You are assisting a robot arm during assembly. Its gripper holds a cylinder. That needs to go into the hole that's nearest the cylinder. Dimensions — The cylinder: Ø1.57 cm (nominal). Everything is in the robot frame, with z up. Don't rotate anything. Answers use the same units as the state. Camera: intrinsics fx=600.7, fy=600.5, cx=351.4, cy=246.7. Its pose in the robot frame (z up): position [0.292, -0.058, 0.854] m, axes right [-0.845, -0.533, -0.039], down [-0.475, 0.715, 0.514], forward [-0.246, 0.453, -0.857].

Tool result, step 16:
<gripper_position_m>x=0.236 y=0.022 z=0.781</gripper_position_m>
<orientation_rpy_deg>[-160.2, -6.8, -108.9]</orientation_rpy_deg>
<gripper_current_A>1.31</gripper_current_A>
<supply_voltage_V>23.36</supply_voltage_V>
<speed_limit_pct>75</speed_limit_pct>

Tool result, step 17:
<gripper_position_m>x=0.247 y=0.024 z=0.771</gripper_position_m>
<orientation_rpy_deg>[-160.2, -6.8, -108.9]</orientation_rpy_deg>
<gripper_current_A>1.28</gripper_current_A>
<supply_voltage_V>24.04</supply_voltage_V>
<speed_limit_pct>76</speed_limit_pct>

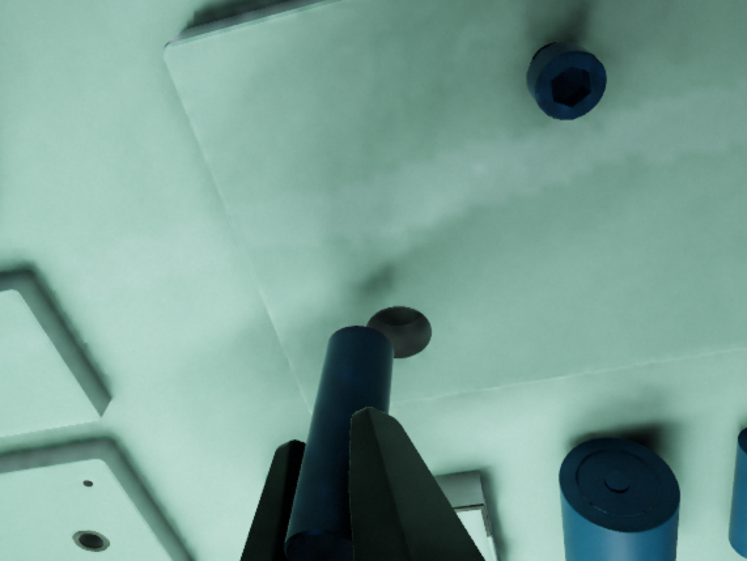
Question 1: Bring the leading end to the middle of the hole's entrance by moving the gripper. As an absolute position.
x=0.236 y=0.023 z=0.758
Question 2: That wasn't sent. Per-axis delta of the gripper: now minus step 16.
x=0.011 y=0.002 z=-0.010
